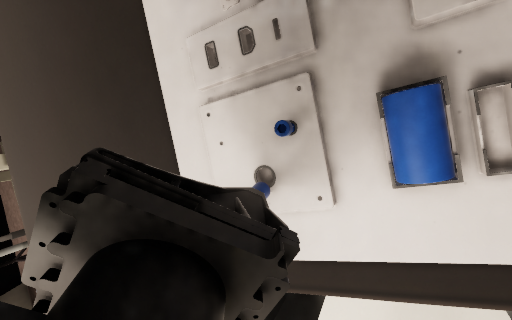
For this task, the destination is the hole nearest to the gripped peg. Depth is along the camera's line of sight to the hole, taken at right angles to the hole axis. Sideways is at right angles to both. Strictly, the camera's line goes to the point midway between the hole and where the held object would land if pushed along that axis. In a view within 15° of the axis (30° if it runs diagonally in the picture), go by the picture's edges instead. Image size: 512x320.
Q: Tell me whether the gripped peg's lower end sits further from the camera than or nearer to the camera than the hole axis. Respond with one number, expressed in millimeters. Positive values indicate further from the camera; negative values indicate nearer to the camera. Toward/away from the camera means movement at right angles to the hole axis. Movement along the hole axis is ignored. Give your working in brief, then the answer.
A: Leading end at (261, 190), hole at (264, 177)
Gap along the axis ≈ 5.8 mm
Pushed straight in, it lands at (264, 188)
Its miss has a component of 5.6 px further from the camera
Scale that way ≈ 1.0 px/mm
Offset = 5.6 / 1.0 = 5.6 mm
Final answer: 5.6
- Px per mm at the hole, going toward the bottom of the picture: 1.1
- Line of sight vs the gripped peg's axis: 26°
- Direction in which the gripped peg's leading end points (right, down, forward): [0.32, -0.21, 0.92]
